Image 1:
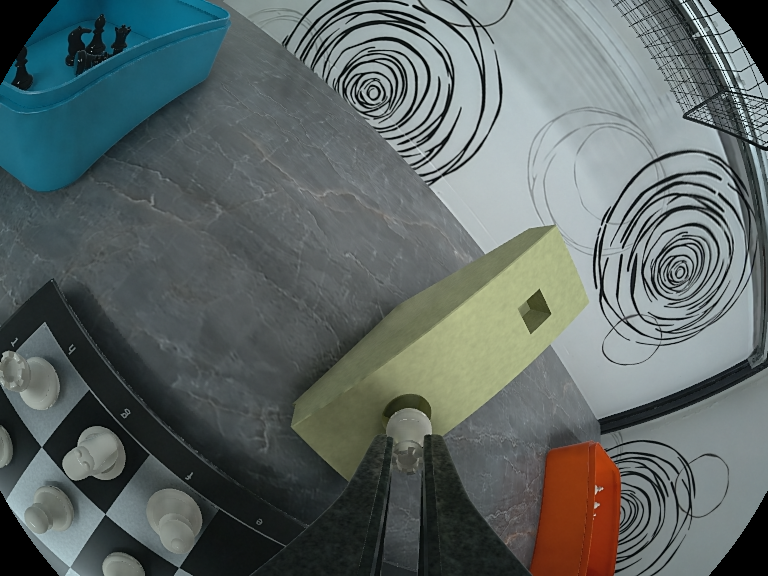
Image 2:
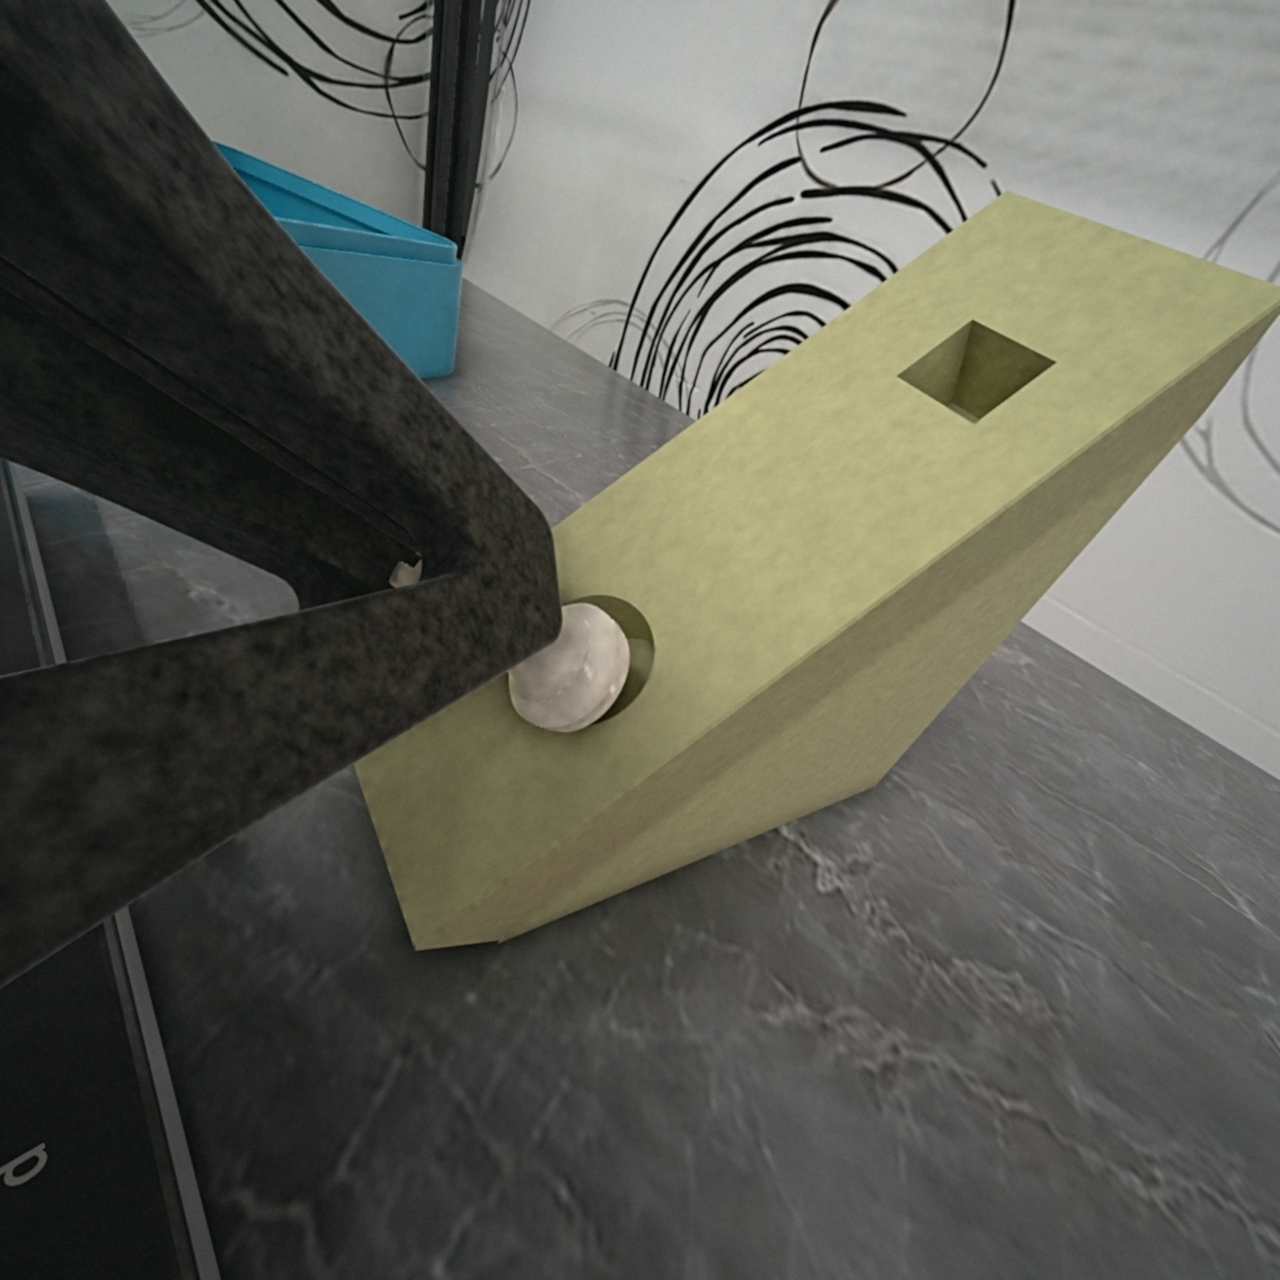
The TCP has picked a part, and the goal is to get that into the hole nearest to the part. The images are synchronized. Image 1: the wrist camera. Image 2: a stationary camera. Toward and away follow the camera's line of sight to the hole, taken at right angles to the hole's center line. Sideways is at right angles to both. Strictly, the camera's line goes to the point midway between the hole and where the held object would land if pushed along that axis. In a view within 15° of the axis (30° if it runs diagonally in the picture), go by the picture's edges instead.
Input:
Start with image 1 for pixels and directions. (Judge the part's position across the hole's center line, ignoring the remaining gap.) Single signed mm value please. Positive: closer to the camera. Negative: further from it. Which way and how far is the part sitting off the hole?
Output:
-4
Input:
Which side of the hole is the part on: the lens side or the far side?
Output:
the far side
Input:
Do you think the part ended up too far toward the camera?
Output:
No
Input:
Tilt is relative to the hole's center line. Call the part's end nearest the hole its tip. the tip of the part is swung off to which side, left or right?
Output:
right
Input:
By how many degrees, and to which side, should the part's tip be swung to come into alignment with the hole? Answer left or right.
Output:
12 degrees, left
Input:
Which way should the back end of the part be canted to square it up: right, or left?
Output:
It should be canted right.
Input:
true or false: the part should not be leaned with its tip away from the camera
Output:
true
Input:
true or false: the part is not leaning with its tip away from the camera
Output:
false
